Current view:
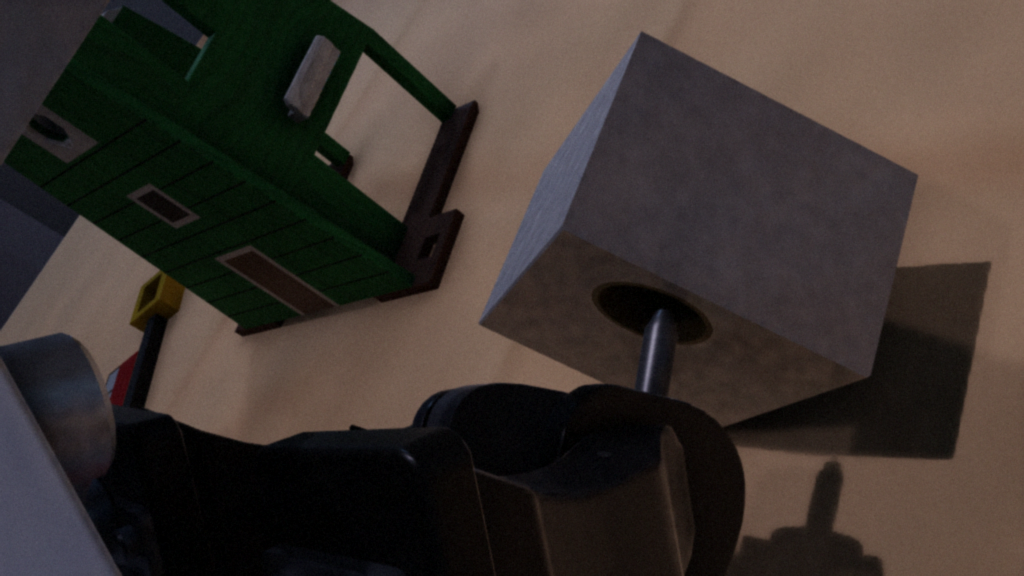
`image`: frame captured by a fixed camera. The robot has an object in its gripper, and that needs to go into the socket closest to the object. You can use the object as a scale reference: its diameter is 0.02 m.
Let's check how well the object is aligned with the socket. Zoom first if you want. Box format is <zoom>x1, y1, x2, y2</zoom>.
<zoom>540, 200, 790, 450</zoom>
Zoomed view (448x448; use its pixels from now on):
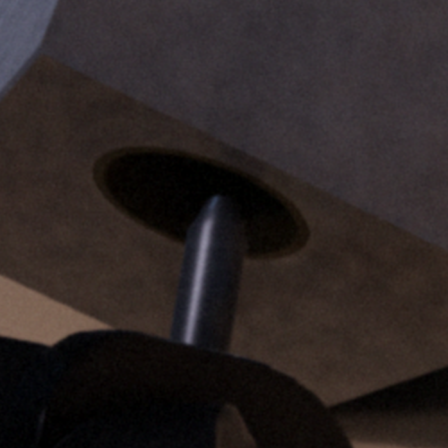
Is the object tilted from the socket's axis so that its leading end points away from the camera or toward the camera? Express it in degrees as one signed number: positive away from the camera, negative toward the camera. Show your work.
If it were straight, the object would be seen about 66° from end-on
It's seen about 73° from end-on
Its back end leans 73 - 66 = 7° away from the camera, so its leading end points toward the camera
=> -7
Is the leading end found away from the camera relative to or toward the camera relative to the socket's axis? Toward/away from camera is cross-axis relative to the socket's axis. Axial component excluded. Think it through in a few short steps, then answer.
Leading end at [223, 198], socket at [199, 205]
Gap along the axis ≈ 1.5 mm
Pushed straight in, it lands at [228, 185]
Its miss has a component of 28.2 px toward the camera
Scale that way ≈ 3.98 px/mm
Offset = 28.2 / 3.98 = 7.1 mm
=> toward
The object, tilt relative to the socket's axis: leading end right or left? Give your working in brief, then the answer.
Leading end at [223, 198]
10 mm back along its center line: [207, 293]
If it were straight, that would be at [193, 285]
The difference has a component of 16.2 px right
At about 10.27 px/mm, that's 16.2 / 10.27 = 1.6 mm
Its back end leans asin(1.6 / 10) = 9° that way, so its leading end points left
=> left
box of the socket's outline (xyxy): [103, 152, 297, 253]
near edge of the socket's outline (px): [212, 164]
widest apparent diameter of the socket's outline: 203 px
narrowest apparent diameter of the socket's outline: 81 px
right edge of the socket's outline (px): [296, 238]
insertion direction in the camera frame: [0.36, -0.85, 0.38]
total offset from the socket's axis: 7.4 mm
